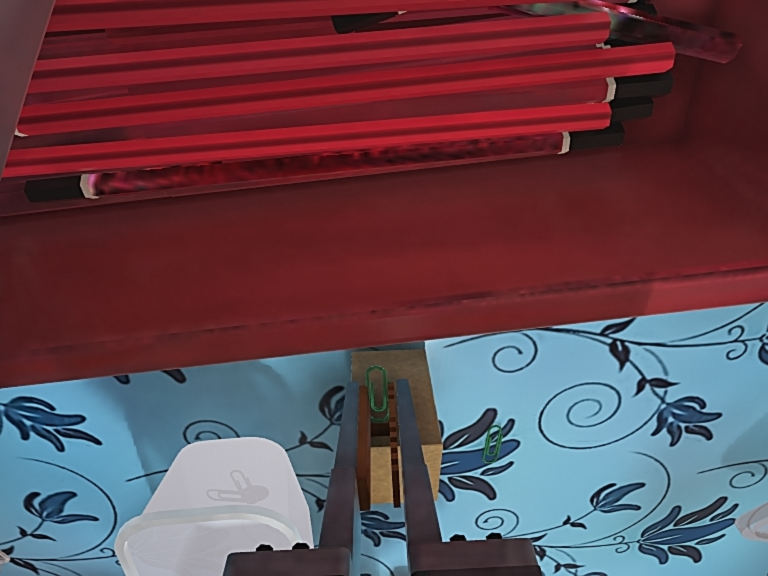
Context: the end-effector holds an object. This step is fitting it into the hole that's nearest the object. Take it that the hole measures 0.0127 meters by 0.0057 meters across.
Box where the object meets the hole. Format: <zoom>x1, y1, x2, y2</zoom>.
<zoom>340, 350, 440, 450</zoom>
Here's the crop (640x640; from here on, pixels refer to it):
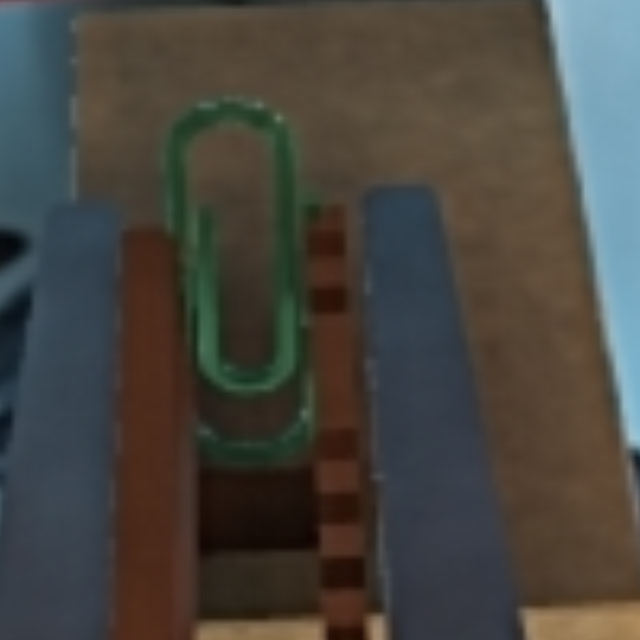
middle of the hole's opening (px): [258, 510]
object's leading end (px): [250, 460]
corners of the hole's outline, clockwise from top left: [143, 475], [367, 465], [375, 546], [145, 556]
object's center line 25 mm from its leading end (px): [244, 160]
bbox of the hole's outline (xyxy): [143, 465, 375, 556]
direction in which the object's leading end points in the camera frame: [0.01, 0.78, 0.62]
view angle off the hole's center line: 40 degrees
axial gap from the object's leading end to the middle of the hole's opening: 0.19 cm
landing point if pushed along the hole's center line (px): [250, 483]

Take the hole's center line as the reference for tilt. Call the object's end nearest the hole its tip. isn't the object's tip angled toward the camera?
no

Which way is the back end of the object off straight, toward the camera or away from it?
Toward the camera, by 4°.

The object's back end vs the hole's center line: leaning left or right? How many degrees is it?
0 degrees

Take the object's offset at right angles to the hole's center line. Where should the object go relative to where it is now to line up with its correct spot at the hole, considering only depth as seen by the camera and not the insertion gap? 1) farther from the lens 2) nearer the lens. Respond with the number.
2

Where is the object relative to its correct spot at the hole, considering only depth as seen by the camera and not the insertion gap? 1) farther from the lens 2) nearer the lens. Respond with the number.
1

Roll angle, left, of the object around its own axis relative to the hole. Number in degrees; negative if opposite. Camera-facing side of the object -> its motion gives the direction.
3
